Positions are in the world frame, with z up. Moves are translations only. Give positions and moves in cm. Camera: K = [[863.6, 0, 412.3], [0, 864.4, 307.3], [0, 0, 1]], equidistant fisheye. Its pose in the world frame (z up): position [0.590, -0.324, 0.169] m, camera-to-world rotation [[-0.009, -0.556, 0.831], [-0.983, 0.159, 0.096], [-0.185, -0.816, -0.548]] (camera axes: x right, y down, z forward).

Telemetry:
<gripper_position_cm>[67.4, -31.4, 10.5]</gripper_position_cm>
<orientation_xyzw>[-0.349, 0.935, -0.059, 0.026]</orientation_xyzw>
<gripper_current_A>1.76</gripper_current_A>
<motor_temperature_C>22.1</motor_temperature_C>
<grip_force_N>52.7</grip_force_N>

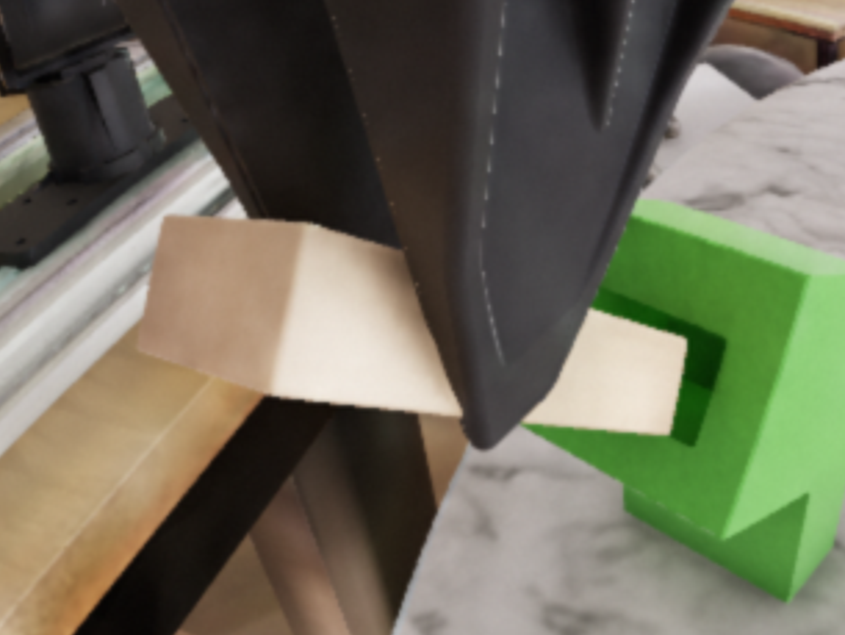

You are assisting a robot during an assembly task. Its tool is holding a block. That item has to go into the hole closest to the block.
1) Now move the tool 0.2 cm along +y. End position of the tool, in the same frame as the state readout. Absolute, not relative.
[67.4, -31.2, 10.5]
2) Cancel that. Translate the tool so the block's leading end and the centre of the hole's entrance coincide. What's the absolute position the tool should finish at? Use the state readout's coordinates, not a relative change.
[68.2, -32.0, 10.0]
